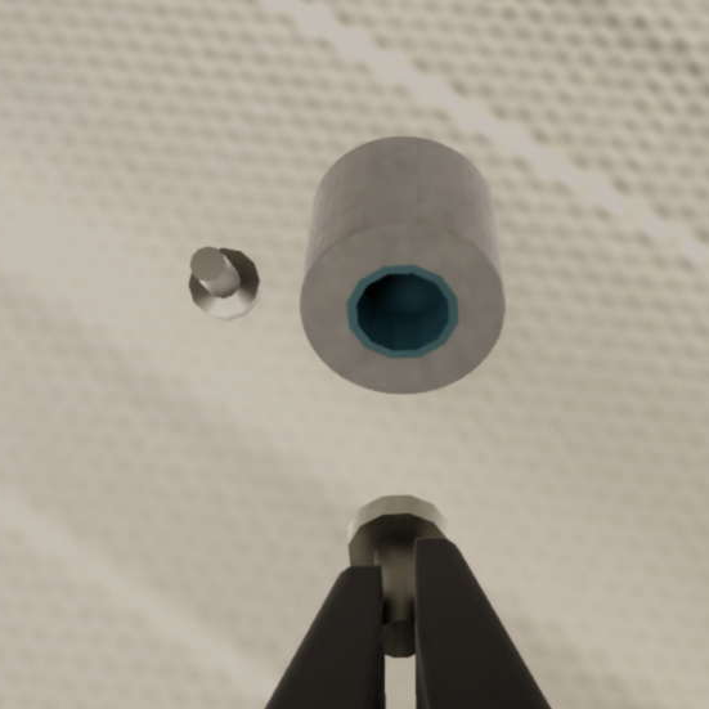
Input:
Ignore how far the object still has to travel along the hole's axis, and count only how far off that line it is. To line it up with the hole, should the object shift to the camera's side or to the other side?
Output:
the camera's side
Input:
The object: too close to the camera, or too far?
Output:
Too far
